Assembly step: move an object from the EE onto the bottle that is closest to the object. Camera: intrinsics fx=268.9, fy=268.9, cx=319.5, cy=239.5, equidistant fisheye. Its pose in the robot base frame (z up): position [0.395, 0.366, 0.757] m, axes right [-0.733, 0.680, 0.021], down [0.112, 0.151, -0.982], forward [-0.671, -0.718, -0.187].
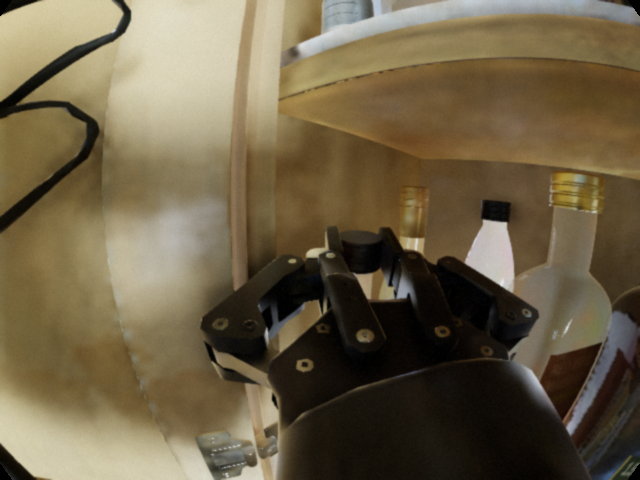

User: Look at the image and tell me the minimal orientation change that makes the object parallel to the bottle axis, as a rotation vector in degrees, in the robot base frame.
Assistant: [6, -5, 0]
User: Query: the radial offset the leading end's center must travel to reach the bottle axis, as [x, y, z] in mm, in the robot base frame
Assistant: [-0.5, -3.2, 0.0]
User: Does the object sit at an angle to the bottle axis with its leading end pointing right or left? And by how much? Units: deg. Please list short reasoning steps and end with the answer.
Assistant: Leading end at (357, 264)
10 mm back along its center line: (358, 249)
If it were straight, that would be at (358, 249)
The difference has a component of 0.4 px right
At about 1.57 px/mm, that's 0.4 / 1.57 = 0.3 mm
Its top leans asin(0.3 / 10) = 2° that way, so its leading end points left
Answer: 2° left
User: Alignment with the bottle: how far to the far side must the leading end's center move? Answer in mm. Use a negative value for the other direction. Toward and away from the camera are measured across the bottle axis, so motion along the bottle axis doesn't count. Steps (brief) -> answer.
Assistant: Leading end at (357, 264), bottle at (353, 272)
Gap along the axis ≈ 6.7 mm
Pushed straight on, it lands at (356, 274)
Its miss has a component of 1.1 px to the near side
Scale that way ≈ 0.46 px/mm
Offset = 1.1 / 0.46 = 2.4 mm
Answer: 2.4
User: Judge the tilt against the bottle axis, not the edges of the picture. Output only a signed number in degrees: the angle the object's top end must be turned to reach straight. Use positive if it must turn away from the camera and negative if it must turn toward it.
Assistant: 8
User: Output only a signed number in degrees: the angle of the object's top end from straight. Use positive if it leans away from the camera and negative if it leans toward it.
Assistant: -8
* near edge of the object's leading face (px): (357, 274)
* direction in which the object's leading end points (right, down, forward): [-0.02, 0.95, 0.32]
